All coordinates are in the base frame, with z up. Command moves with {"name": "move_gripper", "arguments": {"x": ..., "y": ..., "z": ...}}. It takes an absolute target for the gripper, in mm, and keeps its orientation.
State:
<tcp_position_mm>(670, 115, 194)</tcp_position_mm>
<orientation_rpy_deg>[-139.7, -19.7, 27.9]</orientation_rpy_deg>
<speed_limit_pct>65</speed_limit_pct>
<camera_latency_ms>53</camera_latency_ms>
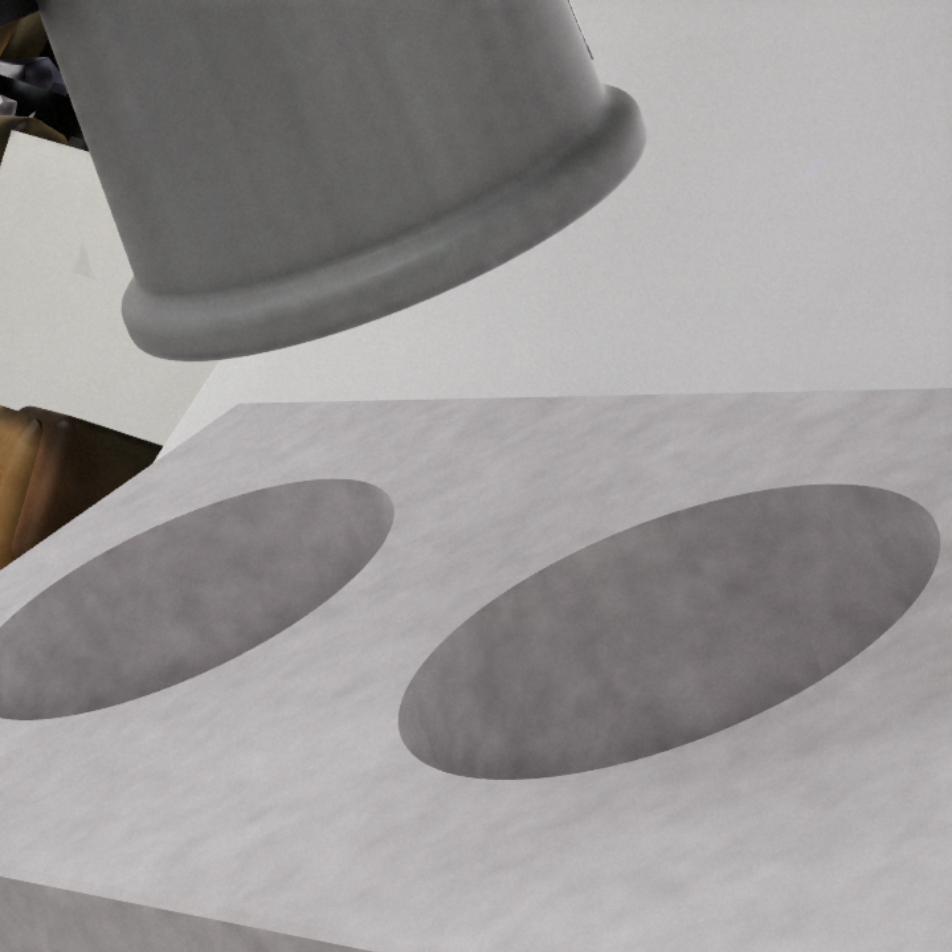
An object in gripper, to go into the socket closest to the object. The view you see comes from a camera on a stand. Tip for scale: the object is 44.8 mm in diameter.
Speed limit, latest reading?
65%

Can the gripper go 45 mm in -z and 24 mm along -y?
{"name": "move_gripper", "arguments": {"x": 670, "y": 91, "z": 149}}
